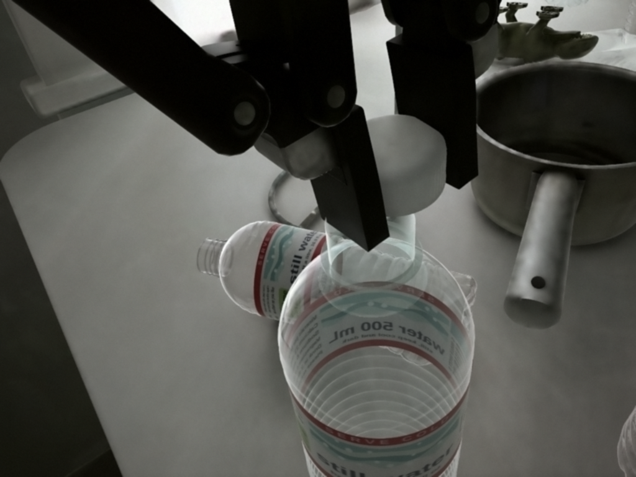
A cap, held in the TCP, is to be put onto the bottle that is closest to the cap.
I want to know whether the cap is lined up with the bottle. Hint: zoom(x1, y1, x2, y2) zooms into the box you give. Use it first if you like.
zoom(220, 110, 450, 340)
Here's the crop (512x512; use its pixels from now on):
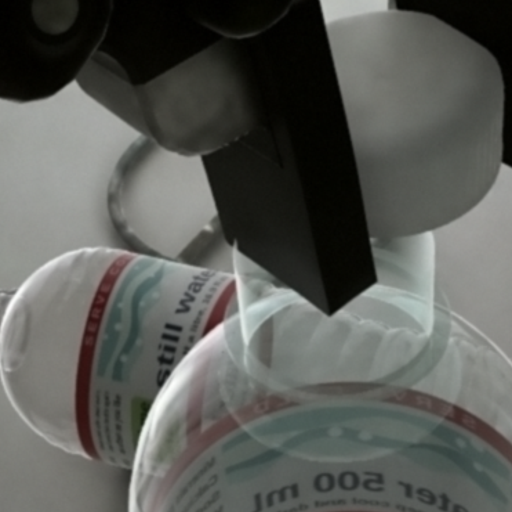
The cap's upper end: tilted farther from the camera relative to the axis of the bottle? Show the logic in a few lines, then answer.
Leading end at [384, 152]
10 mm back along its center line: [382, 88]
If it were straight, that would be at [383, 81]
The difference has a component of 6.9 px closer to the camera
At about 4.81 px/mm, that's 6.9 / 4.81 = 1.4 mm
Its upper end leans asin(1.4 / 10) = 8° that way, so its leading end points farther from the camera
So: no
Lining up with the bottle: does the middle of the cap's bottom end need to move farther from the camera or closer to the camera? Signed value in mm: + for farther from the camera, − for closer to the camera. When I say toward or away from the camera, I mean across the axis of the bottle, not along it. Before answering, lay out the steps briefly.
Leading end at [384, 152], bottle at [336, 315]
Gap along the axis ≈ 17.8 mm
Pushed straight on, it lands at [385, 263]
Its miss has a component of 49.9 px farther from the camera
Scale that way ≈ 5.29 px/mm
Offset = 49.9 / 5.29 = 9.4 mm
So: -9.4
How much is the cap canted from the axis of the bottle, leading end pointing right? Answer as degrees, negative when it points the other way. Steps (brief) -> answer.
Leading end at [384, 152]
10 mm back along its center line: [382, 88]
If it were straight, that would be at [383, 81]
The difference has a component of 1.6 px left
At about 8.85 px/mm, that's 1.6 / 8.85 = 0.2 mm
Its upper end leans asin(0.2 / 10) = 1° that way, so its leading end points right
So: 1
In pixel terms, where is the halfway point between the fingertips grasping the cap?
[404, 200]
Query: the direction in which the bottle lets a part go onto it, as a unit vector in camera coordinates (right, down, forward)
[0.10, 0.74, 0.67]
